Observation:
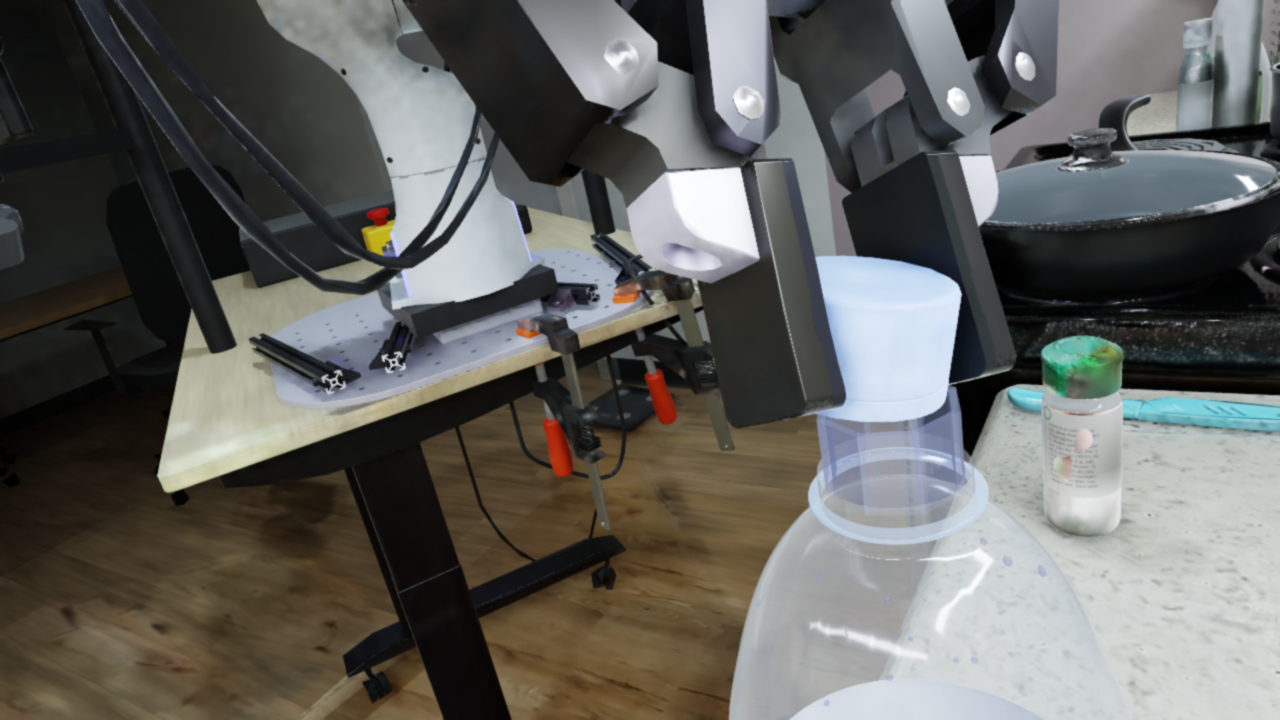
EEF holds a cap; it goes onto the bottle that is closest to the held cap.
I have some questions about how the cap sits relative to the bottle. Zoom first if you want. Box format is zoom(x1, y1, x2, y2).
zoom(730, 190, 1050, 510)
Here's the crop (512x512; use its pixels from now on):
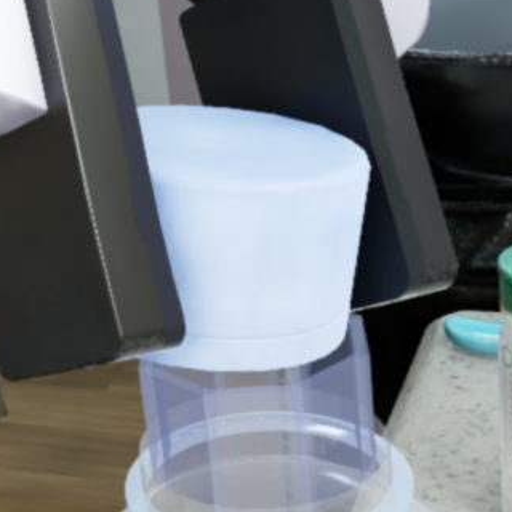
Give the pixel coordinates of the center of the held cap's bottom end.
(193, 310)
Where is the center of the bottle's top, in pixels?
(250, 342)
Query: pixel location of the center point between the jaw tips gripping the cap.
(230, 338)
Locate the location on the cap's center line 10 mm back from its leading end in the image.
(204, 220)
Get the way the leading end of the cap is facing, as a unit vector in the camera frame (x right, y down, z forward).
[-0.02, 0.93, 0.36]
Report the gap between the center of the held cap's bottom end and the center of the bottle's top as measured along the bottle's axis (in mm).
5.7
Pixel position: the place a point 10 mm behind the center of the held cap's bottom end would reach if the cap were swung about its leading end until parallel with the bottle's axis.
(183, 221)
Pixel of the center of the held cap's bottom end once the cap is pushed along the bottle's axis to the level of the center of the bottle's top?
(199, 358)
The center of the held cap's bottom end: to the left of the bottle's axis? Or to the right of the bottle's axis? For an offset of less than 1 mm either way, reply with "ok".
left
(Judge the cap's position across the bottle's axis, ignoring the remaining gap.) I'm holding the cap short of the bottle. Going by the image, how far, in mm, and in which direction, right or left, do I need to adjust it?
5.4 mm, right
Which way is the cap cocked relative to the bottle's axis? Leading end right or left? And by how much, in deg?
12 deg left
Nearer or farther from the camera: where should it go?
farther
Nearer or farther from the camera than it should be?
nearer
